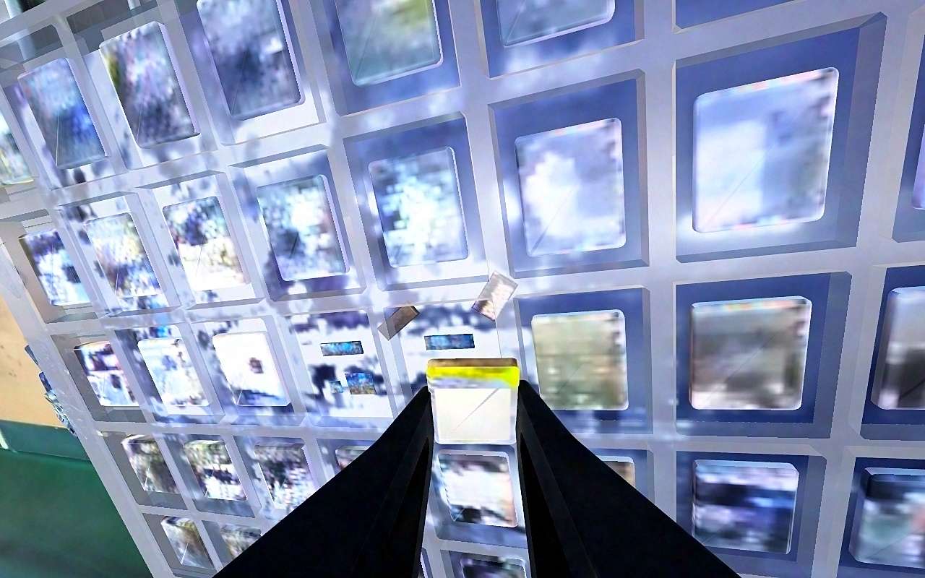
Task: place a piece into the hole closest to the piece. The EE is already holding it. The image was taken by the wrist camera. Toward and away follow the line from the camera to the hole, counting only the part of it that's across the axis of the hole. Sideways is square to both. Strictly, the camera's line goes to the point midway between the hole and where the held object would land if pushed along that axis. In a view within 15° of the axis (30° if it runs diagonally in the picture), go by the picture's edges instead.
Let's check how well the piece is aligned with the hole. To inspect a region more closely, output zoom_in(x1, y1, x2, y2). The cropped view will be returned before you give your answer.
zoom_in(350, 218, 710, 578)
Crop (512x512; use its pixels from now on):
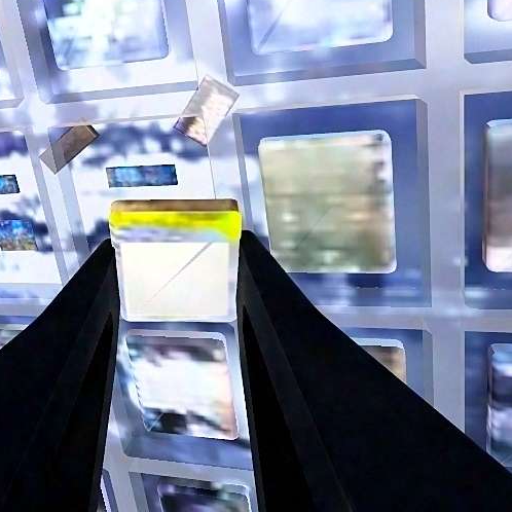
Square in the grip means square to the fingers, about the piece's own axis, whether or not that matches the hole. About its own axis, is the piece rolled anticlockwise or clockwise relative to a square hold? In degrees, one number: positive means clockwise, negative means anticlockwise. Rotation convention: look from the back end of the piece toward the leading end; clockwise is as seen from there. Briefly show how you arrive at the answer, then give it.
Across its leading end, its midline runs from (117, 254) to (237, 254)
Square in the fingers, that would run from (117, 253) to (237, 255)
So it's rolled about 1° anticlockwise
Answer: -1
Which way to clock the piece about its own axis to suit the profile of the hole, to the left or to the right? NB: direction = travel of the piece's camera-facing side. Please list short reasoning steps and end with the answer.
Across its leading end, its midline runs from (117, 254) to (237, 254)
Matched to the hole, that would run from (119, 260) to (237, 247)
So it's rolled about 8° to the right
Answer: left
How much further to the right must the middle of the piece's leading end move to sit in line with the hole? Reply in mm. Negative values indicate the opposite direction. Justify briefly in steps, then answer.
Leading end at (177, 254), hole at (139, 216)
Gap along the axis ≈ 5.8 mm
Pushed straight in, it lands at (182, 239)
Its miss has a component of 48.7 px to the right
Scale that way ≈ 4.37 px/mm
Offset = 48.7 / 4.37 = 11.1 mm
Answer: -11.1
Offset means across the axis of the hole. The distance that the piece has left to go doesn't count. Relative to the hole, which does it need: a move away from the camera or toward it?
toward
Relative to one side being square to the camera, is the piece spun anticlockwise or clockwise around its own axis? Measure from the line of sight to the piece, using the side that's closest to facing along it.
anticlockwise
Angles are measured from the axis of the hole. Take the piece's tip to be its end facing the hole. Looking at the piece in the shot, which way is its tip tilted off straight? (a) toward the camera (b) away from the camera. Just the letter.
a
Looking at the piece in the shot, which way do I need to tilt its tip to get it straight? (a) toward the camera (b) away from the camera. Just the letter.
b
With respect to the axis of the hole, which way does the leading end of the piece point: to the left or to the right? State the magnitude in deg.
14 degrees left
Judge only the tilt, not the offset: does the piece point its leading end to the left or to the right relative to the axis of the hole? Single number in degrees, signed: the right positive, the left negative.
-14
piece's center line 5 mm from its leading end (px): (176, 272)
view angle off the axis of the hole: 35 degrees
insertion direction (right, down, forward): [0.24, -0.30, 0.92]
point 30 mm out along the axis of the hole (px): (92, 303)
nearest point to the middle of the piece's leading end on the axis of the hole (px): (132, 229)
